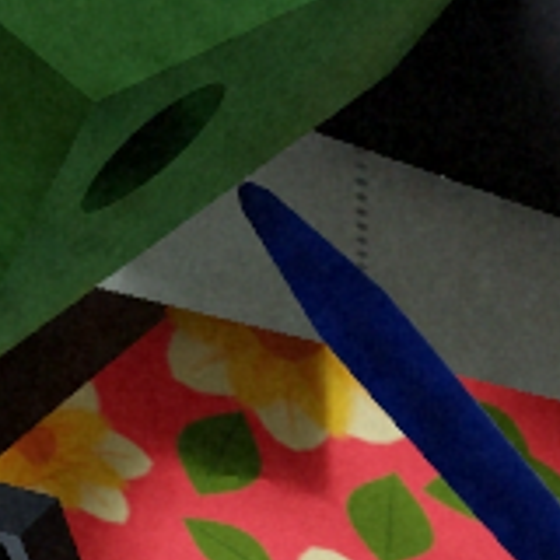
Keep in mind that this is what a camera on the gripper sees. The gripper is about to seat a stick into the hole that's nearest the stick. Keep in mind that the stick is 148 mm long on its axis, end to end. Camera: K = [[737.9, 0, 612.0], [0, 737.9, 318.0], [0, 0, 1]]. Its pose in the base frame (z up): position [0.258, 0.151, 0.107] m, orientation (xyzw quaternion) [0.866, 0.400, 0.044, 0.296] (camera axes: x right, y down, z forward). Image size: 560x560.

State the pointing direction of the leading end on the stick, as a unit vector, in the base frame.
[-0.99, 0.12, -0.11]

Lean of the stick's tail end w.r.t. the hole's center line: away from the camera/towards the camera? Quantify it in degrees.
0°

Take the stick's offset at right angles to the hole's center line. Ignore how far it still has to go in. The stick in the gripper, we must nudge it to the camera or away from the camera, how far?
To the camera, 7.8 mm.

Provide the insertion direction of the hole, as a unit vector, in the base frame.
[-1.00, 0.00, 0.00]

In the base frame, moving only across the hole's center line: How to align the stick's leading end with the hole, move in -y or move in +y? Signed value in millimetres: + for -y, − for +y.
-3.9

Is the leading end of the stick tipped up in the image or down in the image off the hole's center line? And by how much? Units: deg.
Up, 9°

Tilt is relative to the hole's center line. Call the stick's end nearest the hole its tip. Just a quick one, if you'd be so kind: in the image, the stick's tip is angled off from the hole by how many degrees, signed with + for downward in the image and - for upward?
-9°

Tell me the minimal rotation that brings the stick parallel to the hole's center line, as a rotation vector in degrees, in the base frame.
[0, 6, 7]

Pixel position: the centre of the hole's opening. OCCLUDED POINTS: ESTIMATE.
[157, 147]

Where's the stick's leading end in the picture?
[242, 184]

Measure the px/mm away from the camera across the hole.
4.0

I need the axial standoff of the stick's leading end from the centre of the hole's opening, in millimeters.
4.0 mm

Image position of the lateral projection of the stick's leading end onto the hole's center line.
[210, 192]

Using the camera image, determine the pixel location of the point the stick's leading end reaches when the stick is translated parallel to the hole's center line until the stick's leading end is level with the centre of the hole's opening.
[198, 145]

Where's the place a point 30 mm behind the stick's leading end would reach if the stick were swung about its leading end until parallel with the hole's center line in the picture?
[525, 429]
